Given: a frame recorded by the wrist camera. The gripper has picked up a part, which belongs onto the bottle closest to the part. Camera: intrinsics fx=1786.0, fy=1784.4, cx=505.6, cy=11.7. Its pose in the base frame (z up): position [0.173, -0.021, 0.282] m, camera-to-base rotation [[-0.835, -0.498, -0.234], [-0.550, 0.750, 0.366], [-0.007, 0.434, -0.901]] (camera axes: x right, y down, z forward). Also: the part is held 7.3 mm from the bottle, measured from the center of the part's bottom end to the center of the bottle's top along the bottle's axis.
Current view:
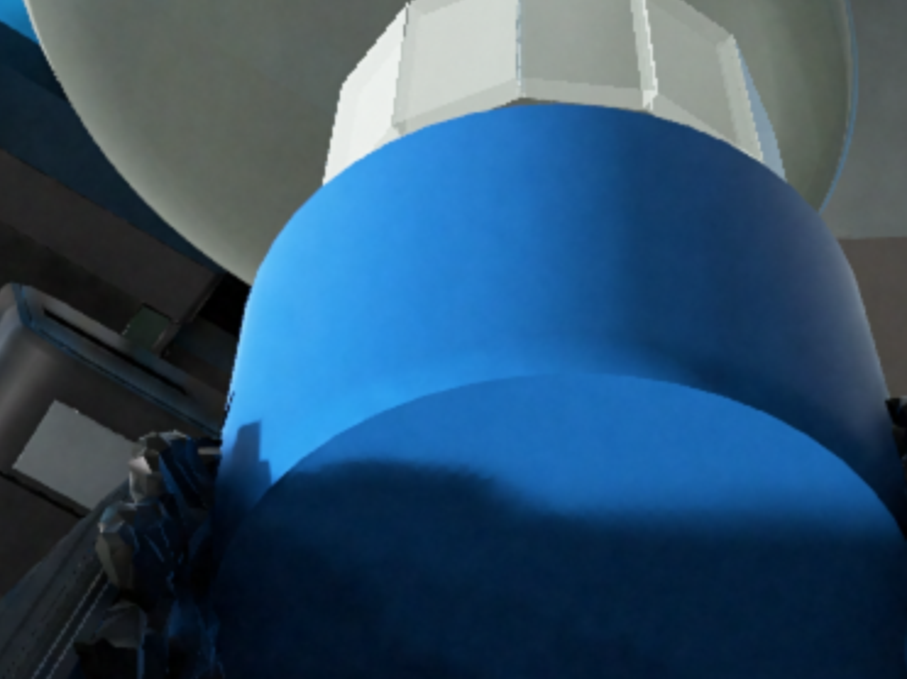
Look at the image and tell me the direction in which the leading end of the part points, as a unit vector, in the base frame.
[0.04, -0.04, -1.00]
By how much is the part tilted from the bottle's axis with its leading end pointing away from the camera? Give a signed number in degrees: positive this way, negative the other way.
-3
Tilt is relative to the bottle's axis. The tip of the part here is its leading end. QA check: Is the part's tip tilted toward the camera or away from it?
The tip is tilted 3° toward the camera.
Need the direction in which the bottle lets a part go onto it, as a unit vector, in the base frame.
[0.00, 0.00, -1.00]
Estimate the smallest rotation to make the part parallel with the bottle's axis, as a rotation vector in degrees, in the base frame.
[2, 2, 0]
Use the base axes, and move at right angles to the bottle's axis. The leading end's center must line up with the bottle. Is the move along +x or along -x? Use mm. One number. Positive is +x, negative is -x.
0
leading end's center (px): [554, 369]
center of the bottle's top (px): [555, 298]
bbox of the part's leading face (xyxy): [241, 106, 867, 590]
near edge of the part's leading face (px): [546, 103]
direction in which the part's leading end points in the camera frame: [-0.01, -0.49, 0.87]
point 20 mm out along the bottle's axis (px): [562, 511]
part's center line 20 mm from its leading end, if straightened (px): [561, 610]
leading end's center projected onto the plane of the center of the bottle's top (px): [552, 299]
